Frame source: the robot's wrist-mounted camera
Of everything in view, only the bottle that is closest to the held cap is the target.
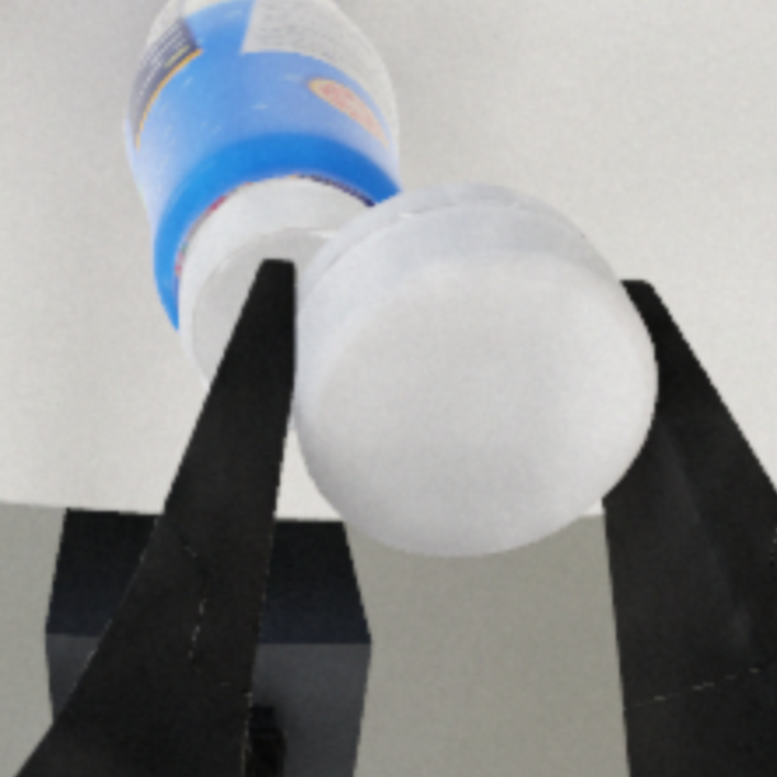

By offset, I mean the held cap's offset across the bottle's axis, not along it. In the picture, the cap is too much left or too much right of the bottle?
Too much right
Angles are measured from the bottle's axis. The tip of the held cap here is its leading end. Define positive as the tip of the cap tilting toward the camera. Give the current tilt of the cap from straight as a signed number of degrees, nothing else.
3.6
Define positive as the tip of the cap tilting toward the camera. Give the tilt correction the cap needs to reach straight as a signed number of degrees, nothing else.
-3.6
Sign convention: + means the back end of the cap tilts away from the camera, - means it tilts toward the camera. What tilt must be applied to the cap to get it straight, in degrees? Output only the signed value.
-3.6
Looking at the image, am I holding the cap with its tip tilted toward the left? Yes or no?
No
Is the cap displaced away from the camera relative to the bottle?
No
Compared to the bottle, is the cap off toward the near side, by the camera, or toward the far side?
Toward the near side, 2.4 mm.
